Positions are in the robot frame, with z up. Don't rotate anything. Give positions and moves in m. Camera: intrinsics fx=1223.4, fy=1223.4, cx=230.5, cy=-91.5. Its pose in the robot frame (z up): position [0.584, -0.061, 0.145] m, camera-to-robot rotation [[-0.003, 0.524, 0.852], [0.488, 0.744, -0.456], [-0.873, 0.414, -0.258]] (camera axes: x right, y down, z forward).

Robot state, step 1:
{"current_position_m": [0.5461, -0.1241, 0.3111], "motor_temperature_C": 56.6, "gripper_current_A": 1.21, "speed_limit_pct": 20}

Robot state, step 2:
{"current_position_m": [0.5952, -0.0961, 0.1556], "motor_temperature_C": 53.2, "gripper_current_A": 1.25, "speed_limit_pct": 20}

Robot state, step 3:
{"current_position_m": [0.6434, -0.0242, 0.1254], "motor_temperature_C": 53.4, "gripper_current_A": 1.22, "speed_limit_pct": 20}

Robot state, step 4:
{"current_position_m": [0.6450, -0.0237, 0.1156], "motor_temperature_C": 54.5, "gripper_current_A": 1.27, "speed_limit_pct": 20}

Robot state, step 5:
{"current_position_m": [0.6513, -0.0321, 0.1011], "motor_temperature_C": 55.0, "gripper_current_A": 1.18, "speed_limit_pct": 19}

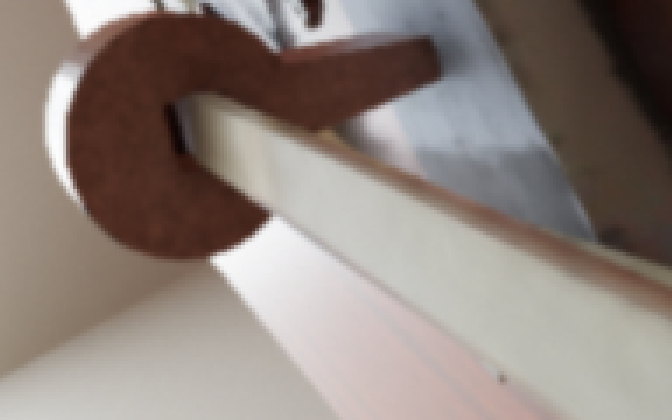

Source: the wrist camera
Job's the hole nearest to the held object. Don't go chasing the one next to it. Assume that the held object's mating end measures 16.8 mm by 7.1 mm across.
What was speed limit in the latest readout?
19%
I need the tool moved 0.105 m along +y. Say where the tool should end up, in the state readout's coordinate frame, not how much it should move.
[0.6513, 0.0729, 0.1011]
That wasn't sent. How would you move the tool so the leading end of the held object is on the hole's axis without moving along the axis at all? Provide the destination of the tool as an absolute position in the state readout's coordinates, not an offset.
[0.6514, -0.0319, 0.1056]
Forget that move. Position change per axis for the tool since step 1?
[0.1052, 0.0920, -0.2100]
